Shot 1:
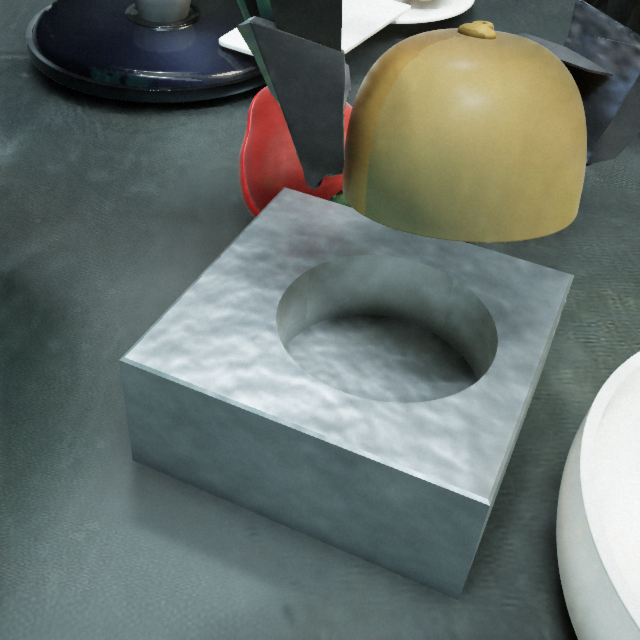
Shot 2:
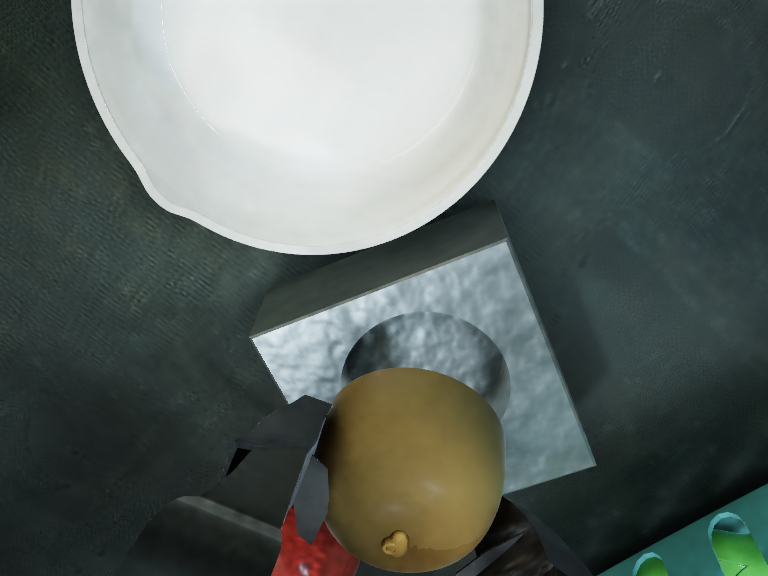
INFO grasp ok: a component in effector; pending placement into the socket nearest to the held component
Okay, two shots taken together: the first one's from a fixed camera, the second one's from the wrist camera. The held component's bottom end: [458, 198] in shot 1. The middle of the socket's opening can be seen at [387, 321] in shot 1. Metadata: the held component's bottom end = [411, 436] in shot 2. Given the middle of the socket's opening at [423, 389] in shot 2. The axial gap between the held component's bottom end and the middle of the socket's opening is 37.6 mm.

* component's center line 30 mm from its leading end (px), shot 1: [476, 43]
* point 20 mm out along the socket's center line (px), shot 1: [398, 252]
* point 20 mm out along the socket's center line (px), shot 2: [425, 428]
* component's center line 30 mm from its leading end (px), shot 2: [397, 535]
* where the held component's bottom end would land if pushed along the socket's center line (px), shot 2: [411, 360]
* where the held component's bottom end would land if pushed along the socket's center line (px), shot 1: [430, 337]
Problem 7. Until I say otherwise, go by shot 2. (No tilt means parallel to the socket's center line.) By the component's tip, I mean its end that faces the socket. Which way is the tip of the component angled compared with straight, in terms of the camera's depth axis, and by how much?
Toward the camera, 10°
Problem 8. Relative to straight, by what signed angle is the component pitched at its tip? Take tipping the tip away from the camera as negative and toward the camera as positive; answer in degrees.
+10°
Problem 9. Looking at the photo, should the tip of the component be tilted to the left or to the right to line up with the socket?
To the left.
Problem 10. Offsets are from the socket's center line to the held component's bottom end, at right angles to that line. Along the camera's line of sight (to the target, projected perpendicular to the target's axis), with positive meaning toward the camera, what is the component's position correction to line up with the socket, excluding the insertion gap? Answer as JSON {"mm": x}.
{"mm": -10.0}
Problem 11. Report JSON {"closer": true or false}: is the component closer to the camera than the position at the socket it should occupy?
{"closer": true}
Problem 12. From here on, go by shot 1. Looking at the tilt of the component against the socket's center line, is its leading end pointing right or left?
right
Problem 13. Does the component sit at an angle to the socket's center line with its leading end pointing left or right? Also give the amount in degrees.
right, 4°
